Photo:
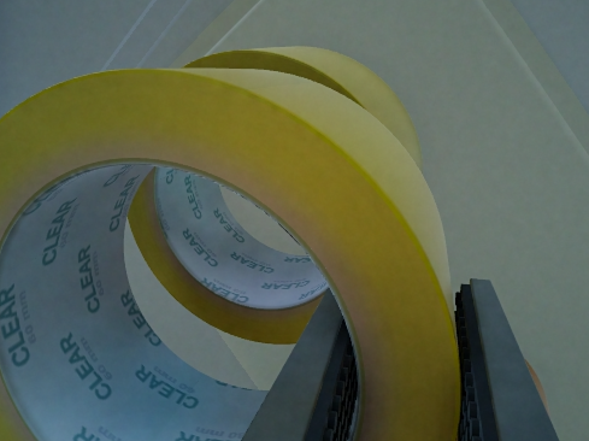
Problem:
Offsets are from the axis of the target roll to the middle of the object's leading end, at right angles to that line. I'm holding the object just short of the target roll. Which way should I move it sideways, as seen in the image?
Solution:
Left.

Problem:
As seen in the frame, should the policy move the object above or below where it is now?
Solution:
Above

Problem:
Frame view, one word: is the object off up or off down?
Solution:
down

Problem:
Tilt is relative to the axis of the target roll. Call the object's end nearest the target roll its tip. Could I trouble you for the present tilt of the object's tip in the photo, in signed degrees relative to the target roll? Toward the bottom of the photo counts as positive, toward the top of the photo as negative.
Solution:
+4°

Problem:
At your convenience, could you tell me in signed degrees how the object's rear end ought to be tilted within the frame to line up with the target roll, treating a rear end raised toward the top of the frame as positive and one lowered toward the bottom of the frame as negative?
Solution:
-4°

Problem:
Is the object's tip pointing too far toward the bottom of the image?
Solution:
Yes

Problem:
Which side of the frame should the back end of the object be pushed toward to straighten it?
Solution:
Left

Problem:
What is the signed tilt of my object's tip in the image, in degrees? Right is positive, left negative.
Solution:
-5°

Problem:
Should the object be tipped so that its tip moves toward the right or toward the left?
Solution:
Its tip should move toward the right.
